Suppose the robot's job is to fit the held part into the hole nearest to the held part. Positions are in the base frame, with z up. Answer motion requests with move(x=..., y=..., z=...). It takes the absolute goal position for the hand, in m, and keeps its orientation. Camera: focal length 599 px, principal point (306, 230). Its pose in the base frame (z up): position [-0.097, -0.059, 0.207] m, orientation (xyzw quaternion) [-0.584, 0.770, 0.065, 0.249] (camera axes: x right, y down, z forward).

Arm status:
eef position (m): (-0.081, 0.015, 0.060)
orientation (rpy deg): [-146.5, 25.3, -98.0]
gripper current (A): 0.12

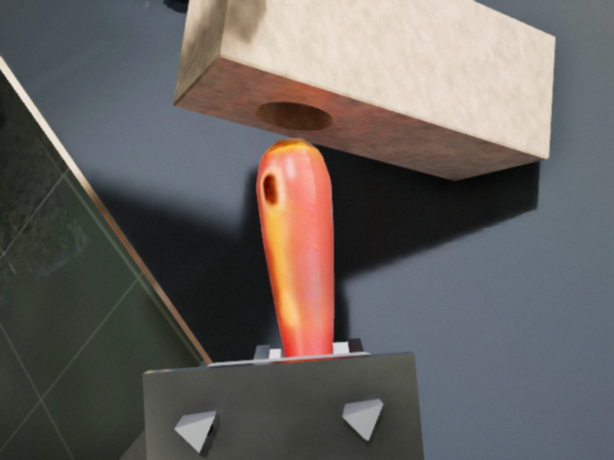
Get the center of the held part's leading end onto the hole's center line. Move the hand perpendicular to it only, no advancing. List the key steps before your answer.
Now at (-0.081, 0.015, 0.060)
Move by (0.000, -0.001, 0.000)
x: -0.081 + 0.000 = -0.081
y: 0.015 - 0.001 = 0.014
z: 0.060 + 0.000 = 0.060
So: move(x=-0.081, y=0.014, z=0.060)
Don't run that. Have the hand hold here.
move(x=-0.081, y=0.015, z=0.060)
